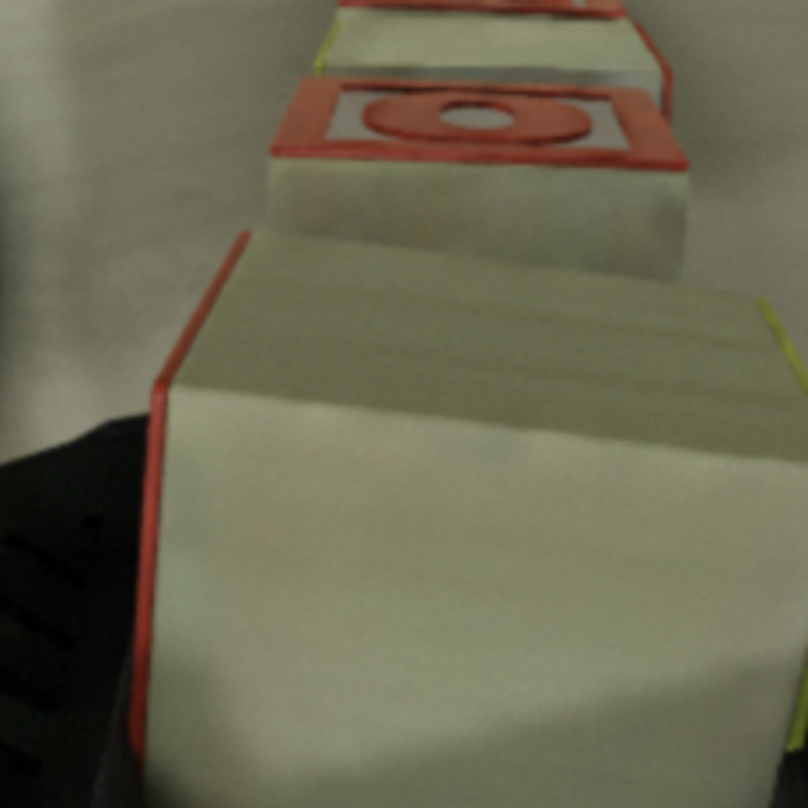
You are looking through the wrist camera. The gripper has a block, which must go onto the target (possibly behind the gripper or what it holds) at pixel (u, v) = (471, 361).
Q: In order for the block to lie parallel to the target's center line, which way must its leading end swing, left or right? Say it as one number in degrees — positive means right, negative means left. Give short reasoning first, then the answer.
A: Leading end at (472, 497)
20 mm back along its center line: (469, 646)
If it were straight, that would be at (476, 657)
The difference has a component of 6.7 px left
At about 20.51 px/mm, that's 6.7 / 20.51 = 0.3 mm
Its rear end leans asin(0.3 / 20) = 1° that way, so its leading end points right
Answer: -1
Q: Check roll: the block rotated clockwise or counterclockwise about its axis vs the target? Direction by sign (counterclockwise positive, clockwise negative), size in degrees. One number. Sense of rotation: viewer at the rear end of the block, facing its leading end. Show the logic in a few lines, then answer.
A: Across its leading end, its midline runs from (219, 465) to (722, 527)
Matched to the target, that would run from (219, 486) to (725, 506)
So it's rolled about 5° clockwise
Answer: -5
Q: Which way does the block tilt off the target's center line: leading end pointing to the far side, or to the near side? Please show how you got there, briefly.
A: Leading end at (472, 497)
20 mm back along its center line: (469, 646)
If it were straight, that would be at (476, 657)
The difference has a component of 10.7 px to the near side
At about 18.09 px/mm, that's 10.7 / 18.09 = 0.6 mm
Its rear end leans asin(0.6 / 20) = 2° that way, so its leading end points to the far side
Answer: Far side
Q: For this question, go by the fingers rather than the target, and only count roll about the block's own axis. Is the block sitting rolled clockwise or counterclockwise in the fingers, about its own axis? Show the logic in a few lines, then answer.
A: Across its leading end, its midline runs from (219, 465) to (722, 527)
Square in the fingers, that would run from (219, 496) to (726, 497)
So it's rolled about 7° clockwise
Answer: Clockwise
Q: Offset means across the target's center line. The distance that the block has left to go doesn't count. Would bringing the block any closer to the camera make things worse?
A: No
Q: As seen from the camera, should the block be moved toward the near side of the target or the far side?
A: near
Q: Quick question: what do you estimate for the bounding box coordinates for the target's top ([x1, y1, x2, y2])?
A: [265, 144, 692, 563]
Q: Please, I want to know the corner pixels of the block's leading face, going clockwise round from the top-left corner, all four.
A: (241, 227), (766, 295), (680, 739), (202, 682)
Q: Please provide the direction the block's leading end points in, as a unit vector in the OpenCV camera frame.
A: [0.00, -0.35, 0.94]
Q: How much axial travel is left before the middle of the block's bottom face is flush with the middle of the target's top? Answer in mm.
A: 22.9 mm
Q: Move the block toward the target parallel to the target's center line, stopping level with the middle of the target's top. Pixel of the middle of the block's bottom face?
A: (469, 370)
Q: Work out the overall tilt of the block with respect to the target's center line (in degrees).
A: 2 degrees
